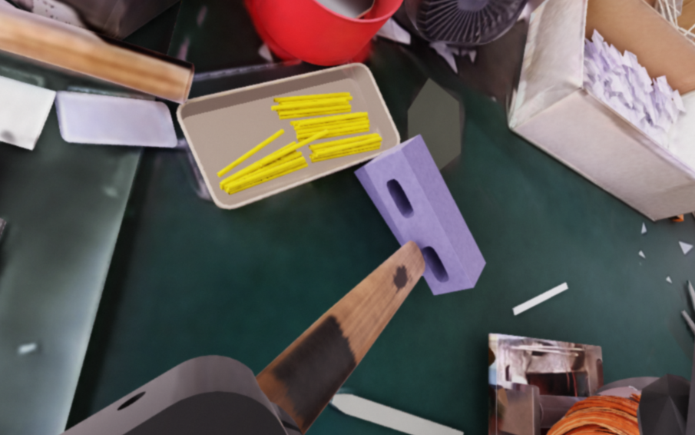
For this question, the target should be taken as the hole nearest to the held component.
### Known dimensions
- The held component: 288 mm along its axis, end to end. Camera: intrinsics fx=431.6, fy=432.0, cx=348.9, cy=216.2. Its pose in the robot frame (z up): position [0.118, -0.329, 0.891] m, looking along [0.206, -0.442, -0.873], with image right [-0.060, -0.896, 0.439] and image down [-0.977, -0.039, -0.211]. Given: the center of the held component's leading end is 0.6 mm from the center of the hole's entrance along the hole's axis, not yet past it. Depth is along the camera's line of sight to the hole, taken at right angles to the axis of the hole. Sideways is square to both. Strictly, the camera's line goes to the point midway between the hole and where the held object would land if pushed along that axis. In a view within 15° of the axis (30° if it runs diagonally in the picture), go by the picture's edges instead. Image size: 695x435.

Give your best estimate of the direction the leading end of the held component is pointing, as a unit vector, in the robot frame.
[0.43, -0.78, -0.46]
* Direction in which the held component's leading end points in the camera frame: [0.47, -0.30, 0.83]
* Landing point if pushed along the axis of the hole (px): (420, 252)
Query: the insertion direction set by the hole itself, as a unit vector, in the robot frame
[0.55, -0.76, -0.35]
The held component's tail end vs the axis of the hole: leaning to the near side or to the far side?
Near side
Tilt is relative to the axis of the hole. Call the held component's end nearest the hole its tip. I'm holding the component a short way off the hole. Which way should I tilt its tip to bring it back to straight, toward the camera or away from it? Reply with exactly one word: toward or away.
toward
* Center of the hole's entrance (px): (435, 264)
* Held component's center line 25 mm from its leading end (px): (406, 267)
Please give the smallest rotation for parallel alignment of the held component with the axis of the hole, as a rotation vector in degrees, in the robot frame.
[-4, -6, 6]
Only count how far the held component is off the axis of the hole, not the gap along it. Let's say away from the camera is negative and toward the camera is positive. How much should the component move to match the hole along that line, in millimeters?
-1.3 mm
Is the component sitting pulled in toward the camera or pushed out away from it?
Pulled in toward the camera, 1.3 mm.
